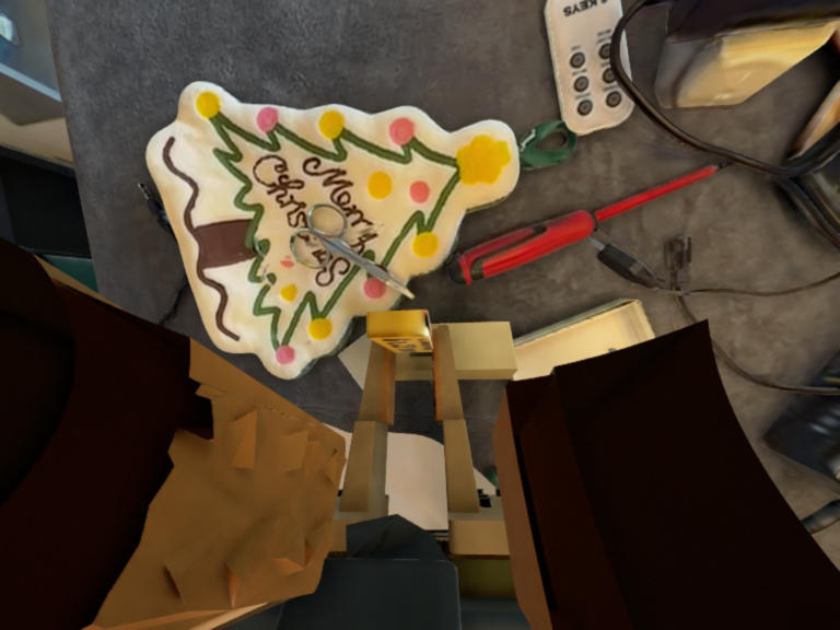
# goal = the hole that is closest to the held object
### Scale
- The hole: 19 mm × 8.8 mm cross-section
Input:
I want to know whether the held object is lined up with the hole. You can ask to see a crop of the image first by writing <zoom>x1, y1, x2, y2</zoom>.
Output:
<zoom>300, 230, 480, 410</zoom>
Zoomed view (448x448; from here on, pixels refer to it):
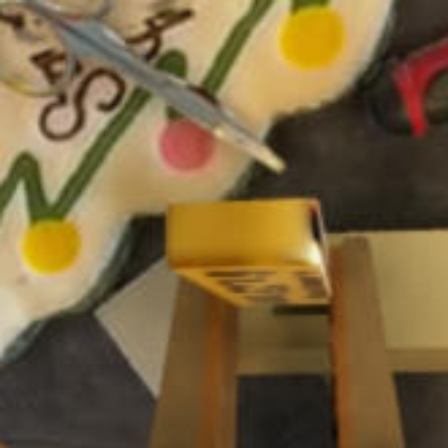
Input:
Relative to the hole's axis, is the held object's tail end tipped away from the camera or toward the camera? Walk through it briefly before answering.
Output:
If it were straight, the held object would be seen about 24° from end-on
It's seen about 9° from end-on
Its tail end leans 24 - 9 = 15° toward the camera, so its leading end points away from the camera
So: toward
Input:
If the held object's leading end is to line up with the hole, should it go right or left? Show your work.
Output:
Leading end at [282, 284], hole at [314, 293]
Gap along the axis ≈ 9.6 mm
Pushed straight in, it lands at [288, 304]
Its miss has a component of 28.1 px left
Scale that way ≈ 5.29 px/mm
Offset = 28.1 / 5.29 = 5.3 mm
So: right
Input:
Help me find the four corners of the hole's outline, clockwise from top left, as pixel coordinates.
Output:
[265, 272], [363, 270], [365, 314], [263, 316]
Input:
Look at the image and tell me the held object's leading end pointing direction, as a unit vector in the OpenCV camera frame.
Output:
[0.08, 0.24, 0.97]
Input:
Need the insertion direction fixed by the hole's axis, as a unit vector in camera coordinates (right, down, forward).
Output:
[0.09, 0.49, 0.87]
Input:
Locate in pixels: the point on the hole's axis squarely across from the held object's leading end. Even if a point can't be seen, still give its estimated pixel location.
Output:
[310, 272]
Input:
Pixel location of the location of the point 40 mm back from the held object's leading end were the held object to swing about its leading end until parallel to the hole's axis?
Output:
[241, 153]
